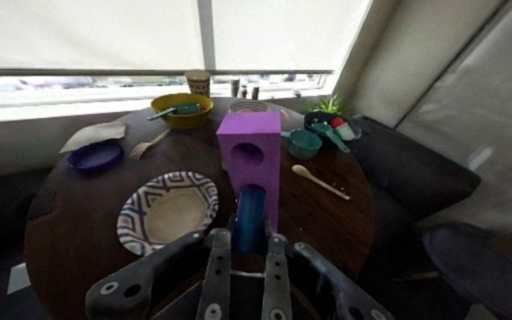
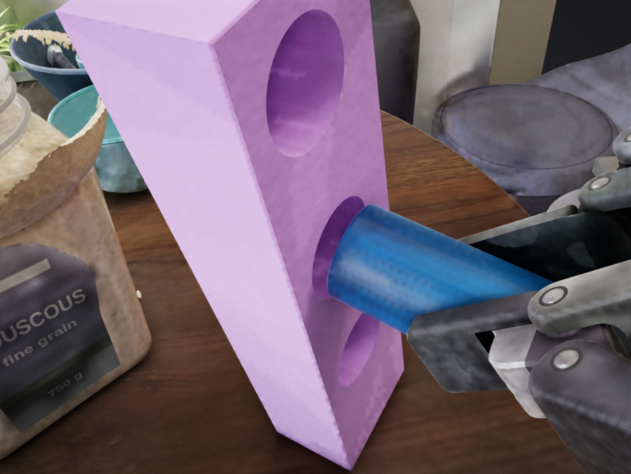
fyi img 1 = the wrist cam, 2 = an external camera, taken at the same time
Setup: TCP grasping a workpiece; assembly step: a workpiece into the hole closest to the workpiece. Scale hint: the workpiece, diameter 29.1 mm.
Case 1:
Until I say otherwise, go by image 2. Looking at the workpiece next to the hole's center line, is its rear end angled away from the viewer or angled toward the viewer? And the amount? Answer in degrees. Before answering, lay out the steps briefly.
If it were straight, the workpiece would be seen about 68° from end-on
It's seen about 75° from end-on
Its rear end leans 75 - 68 = 7° away from the viewer, so its leading end points toward the viewer
Final answer: 7 deg away
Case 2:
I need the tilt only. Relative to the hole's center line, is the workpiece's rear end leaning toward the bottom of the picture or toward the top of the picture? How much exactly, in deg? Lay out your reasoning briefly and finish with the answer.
Leading end at (350, 249)
30 mm back along its center line: (448, 295)
If it were straight, that would be at (450, 284)
The difference has a component of 10.5 px toward the bottom of the picture
At about 3.75 px/mm, that's 10.5 / 3.75 = 2.8 mm
Its rear end leans asin(2.8 / 30) = 5° that way, so its leading end points toward the top of the picture
Final answer: 5 deg down
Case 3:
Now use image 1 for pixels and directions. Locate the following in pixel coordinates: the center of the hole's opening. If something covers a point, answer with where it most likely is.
(252, 192)
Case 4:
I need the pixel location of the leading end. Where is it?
(252, 194)
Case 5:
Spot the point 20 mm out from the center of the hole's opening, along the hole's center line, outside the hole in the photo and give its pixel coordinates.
(250, 207)
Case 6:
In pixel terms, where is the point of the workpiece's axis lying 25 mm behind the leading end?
(250, 215)
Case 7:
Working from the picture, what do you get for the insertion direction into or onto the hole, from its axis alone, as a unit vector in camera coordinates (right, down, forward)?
[0.10, -0.68, 0.73]
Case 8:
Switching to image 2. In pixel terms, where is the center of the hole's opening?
(340, 248)
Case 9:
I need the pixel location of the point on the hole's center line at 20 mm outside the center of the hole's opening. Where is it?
(404, 270)
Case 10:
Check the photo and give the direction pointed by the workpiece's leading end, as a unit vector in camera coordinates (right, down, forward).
[-0.86, -0.40, 0.32]
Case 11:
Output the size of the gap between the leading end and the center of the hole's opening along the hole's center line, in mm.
3.0
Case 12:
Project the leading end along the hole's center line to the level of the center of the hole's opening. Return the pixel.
(341, 246)
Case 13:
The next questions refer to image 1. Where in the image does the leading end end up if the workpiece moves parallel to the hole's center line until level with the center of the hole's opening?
(253, 191)
